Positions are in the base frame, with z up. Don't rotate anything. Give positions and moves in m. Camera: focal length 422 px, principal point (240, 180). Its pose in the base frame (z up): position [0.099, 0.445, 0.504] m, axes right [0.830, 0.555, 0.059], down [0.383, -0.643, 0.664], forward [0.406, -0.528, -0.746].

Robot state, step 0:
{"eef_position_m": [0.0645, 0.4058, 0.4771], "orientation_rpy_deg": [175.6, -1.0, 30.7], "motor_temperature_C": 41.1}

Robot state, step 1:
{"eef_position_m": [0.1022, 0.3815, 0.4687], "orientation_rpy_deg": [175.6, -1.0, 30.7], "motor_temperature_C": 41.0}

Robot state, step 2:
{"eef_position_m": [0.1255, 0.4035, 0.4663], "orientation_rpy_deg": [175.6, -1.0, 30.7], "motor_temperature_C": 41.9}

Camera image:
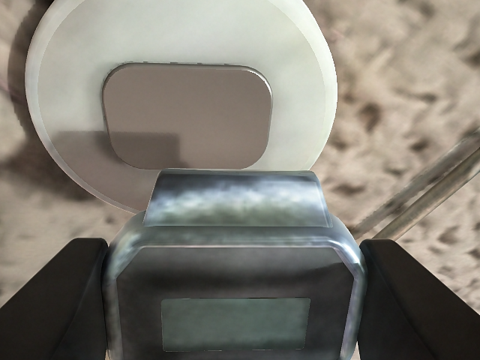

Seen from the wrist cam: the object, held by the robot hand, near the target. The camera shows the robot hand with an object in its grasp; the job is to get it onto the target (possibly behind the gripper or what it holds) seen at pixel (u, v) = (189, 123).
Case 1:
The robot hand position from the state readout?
[0.1255, 0.4035, 0.4663]

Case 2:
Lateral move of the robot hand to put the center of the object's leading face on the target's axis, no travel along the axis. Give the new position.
[0.1145, 0.4082, 0.4663]

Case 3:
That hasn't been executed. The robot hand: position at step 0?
[0.0645, 0.4058, 0.4771]
